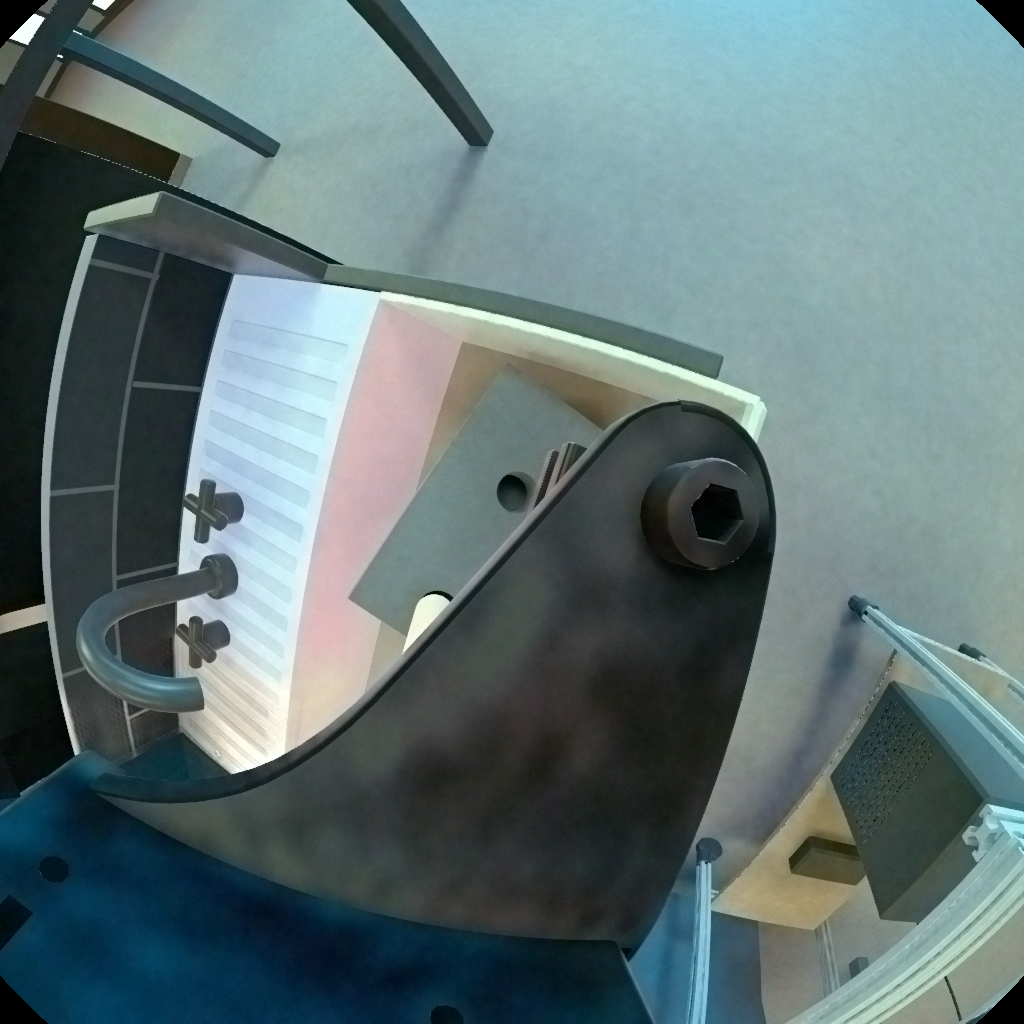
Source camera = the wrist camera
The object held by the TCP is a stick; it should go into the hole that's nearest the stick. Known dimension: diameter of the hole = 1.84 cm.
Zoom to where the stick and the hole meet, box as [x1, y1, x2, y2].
[380, 560, 480, 660]
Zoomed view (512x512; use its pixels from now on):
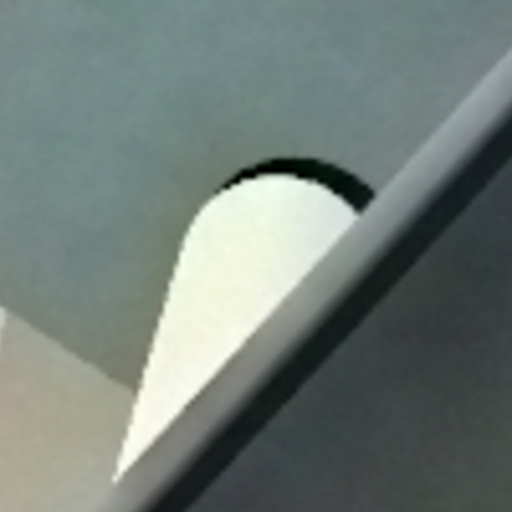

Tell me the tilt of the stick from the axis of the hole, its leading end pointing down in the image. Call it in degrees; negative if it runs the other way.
1

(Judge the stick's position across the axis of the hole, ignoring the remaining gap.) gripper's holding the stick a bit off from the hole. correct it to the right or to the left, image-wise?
to the right

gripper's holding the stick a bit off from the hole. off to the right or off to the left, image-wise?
to the left

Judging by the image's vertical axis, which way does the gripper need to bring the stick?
Down

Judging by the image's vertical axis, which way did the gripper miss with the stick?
Up

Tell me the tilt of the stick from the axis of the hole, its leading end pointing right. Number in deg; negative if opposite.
1

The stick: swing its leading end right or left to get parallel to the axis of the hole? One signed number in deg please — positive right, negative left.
-1
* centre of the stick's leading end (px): (277, 271)
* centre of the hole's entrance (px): (294, 260)
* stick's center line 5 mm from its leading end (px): (276, 285)
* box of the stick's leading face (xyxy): [180, 174, 375, 365]
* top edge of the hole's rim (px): (292, 156)
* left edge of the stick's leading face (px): (179, 271)
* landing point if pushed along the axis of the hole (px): (280, 208)
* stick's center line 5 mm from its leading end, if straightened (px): (277, 286)
